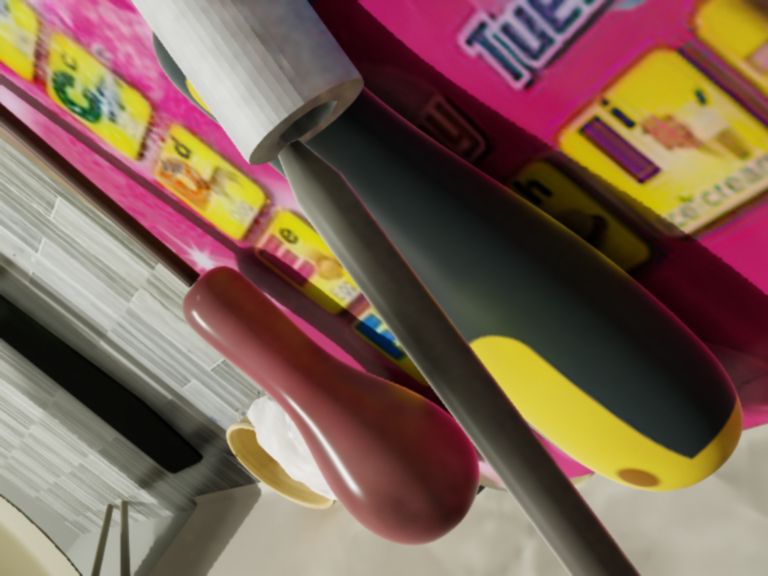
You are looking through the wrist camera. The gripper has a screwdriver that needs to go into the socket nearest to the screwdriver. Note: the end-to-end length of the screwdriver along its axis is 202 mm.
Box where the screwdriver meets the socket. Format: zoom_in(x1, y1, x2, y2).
zoom_in(150, 20, 430, 300)
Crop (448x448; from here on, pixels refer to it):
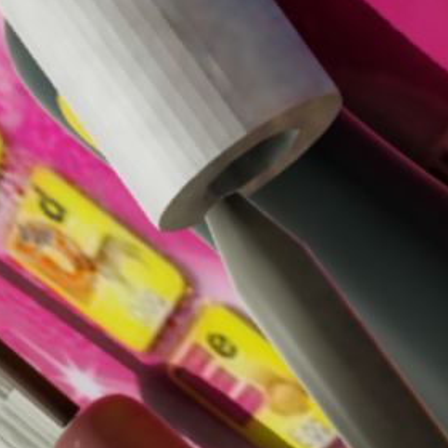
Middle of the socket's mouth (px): (251, 165)
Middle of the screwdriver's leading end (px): (222, 204)
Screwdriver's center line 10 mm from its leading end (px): (302, 312)
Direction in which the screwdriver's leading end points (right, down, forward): [-0.59, -0.80, 0.07]
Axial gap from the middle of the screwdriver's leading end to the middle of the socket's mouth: 1.0 mm
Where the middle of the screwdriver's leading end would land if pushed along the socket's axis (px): (214, 193)
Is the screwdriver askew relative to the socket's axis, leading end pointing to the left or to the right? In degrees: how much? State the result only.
1 degree left
